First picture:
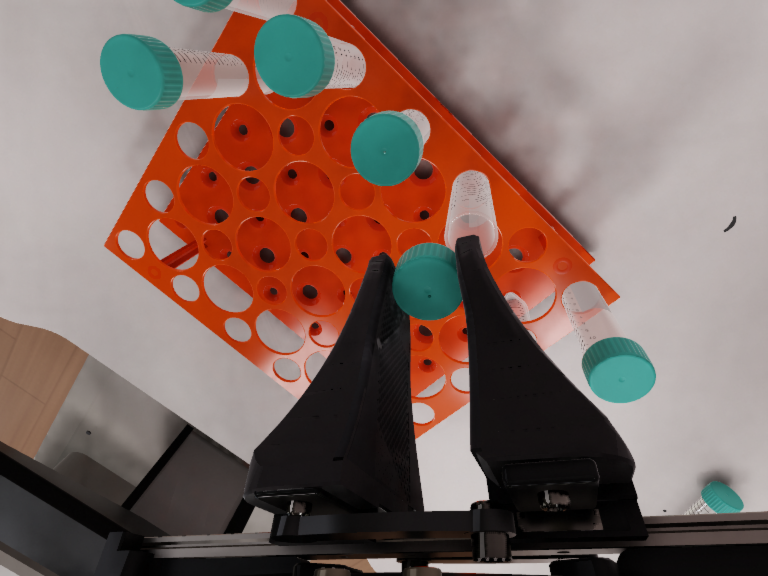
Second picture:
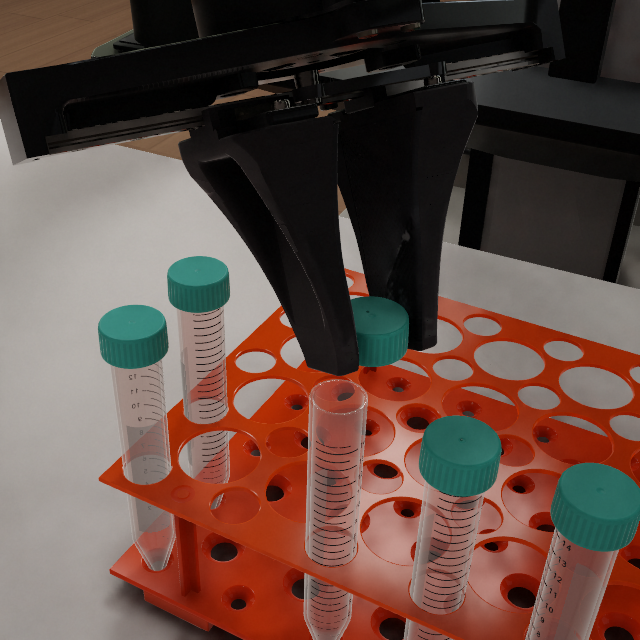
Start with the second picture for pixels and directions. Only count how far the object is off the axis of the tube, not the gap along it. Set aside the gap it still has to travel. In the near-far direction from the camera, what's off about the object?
It's too far from the camera.
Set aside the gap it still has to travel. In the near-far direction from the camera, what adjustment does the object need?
Move it nearer the camera.
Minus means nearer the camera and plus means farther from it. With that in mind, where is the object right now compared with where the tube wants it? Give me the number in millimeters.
+13.0 mm
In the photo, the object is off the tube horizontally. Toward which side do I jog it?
The left side
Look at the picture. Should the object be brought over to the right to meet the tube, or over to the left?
left
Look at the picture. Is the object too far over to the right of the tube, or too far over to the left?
right
